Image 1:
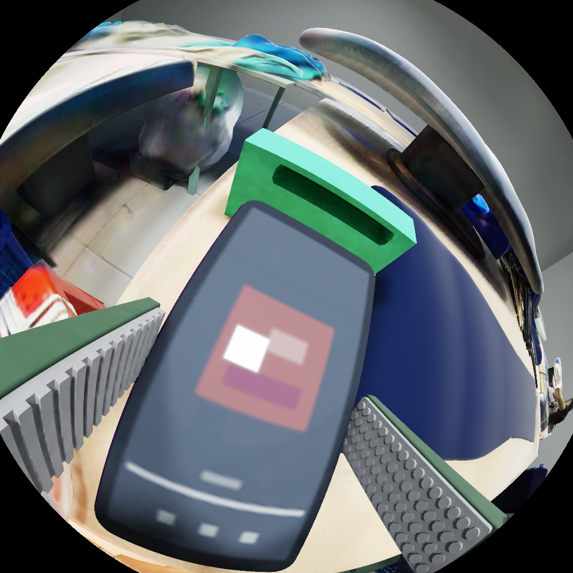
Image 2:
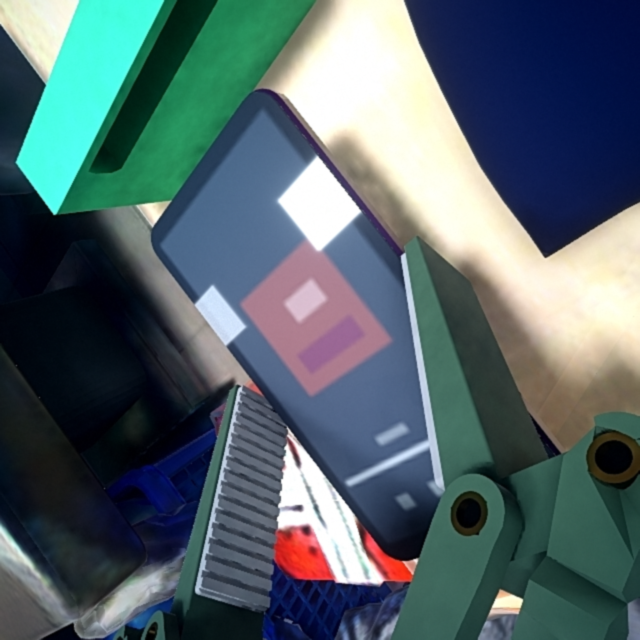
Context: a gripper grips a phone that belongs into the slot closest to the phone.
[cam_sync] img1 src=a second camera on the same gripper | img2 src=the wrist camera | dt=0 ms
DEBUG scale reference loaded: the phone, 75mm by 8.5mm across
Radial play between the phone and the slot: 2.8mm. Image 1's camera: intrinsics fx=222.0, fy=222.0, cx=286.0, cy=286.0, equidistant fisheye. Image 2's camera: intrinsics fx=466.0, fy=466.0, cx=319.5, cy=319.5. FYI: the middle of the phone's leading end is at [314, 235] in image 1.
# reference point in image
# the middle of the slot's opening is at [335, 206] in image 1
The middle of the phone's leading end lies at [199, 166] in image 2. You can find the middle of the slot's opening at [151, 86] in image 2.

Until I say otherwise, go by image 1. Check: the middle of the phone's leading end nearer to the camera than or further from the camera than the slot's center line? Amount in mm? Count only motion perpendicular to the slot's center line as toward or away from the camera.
1 mm further

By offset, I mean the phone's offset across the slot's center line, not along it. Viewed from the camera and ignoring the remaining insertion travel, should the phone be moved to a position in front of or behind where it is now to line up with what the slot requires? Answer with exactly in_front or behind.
in_front

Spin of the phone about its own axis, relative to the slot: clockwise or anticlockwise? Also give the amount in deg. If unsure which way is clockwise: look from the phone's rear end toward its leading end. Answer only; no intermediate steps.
1° clockwise

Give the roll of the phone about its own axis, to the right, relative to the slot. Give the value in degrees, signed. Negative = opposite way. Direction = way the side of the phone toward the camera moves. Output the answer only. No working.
1

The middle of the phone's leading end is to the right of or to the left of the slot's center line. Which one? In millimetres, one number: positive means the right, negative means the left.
-6

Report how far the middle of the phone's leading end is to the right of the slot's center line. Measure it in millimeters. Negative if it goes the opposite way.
-6

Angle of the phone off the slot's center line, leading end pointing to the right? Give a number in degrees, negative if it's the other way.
0

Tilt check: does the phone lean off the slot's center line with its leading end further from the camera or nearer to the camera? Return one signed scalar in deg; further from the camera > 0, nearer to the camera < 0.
-1
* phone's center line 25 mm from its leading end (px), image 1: [301, 274]
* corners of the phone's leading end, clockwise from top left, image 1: [256, 196], [372, 264], [363, 270], [252, 207]
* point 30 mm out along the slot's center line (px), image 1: [326, 239]
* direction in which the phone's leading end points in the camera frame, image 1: [0.31, -0.80, 0.52]
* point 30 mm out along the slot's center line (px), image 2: [205, 158]
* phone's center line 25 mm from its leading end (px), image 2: [245, 225]
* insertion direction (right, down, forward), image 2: [-0.60, -0.80, 0.05]
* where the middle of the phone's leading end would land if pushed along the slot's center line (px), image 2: [150, 100]
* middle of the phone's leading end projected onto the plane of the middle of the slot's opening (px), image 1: [325, 204]
